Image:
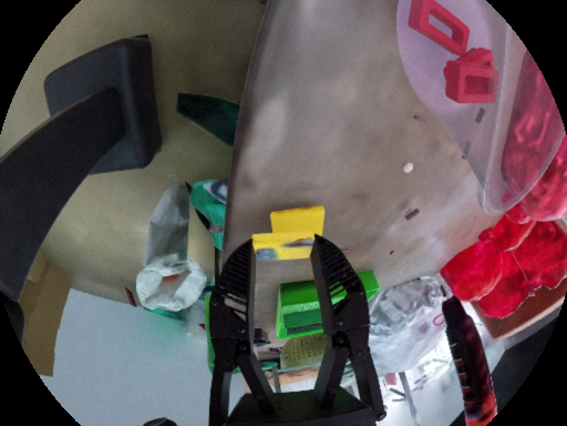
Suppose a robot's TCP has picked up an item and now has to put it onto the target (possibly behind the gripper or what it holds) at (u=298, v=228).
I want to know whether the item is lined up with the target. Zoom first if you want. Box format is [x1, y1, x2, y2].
[180, 130, 360, 310]
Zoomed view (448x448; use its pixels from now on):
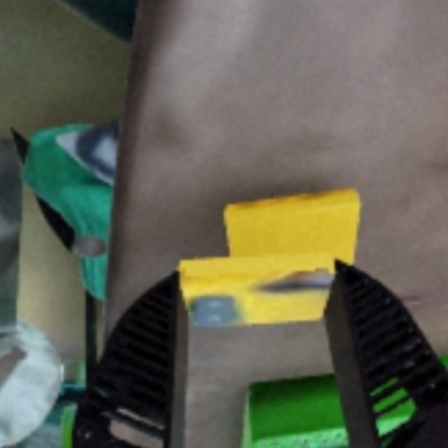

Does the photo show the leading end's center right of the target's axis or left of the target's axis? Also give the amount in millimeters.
Left, 13.4 mm

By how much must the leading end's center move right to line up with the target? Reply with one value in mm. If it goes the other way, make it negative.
13.4

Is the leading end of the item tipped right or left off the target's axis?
Right

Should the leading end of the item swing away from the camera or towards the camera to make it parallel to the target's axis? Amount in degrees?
Away, 9 degrees

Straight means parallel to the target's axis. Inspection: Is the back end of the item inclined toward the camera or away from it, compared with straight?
The back end is inclined 9° away from the camera.

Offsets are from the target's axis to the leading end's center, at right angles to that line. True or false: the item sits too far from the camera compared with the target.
False
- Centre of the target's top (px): x=295, y=247
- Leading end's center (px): x=255, y=281
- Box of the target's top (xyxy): [225, 201, 362, 286]
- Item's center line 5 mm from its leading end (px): x=257, y=297
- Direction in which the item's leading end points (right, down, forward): [-0.06, -0.82, 0.57]
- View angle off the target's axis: 51 degrees
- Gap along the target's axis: 13.8 mm
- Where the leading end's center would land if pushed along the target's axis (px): x=249, y=244
